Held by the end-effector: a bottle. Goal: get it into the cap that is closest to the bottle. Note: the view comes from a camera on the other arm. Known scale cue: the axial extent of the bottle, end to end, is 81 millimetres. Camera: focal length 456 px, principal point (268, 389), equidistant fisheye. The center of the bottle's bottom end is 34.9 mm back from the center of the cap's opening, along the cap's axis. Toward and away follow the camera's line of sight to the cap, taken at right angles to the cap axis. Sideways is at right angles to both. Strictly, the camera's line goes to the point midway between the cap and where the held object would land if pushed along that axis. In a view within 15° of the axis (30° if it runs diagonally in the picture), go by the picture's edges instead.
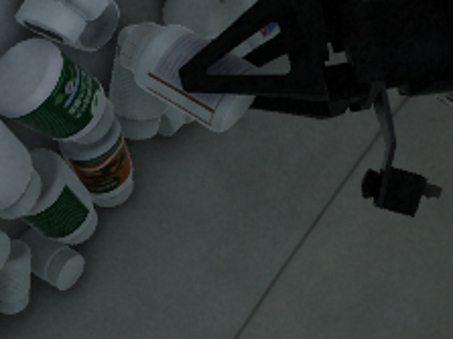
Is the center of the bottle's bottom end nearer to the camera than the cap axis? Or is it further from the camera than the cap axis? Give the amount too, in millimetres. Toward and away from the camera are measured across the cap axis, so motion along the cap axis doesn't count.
Further, 2 mm
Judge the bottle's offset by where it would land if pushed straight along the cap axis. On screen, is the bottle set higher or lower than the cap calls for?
lower
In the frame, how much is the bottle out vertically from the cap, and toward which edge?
4 mm, toward the bottom edge
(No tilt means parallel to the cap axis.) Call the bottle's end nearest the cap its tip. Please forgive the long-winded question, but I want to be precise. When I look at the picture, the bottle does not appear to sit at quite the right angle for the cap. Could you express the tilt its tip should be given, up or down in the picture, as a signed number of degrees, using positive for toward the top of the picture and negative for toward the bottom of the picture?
-7°
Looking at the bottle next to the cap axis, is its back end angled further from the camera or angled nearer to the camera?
Further
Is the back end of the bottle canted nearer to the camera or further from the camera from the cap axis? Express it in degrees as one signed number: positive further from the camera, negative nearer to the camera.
6
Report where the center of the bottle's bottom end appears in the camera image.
(137, 44)
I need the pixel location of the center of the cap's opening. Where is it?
(98, 25)
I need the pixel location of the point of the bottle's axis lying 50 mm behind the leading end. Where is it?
(200, 78)
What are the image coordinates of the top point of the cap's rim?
(110, 1)
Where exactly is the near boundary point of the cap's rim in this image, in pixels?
(81, 19)
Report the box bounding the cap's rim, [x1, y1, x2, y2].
[78, 0, 117, 49]
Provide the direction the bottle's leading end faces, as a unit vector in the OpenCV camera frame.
[-0.81, -0.57, -0.16]
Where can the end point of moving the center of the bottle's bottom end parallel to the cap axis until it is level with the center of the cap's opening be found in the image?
(98, 31)
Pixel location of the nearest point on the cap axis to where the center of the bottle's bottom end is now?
(138, 37)
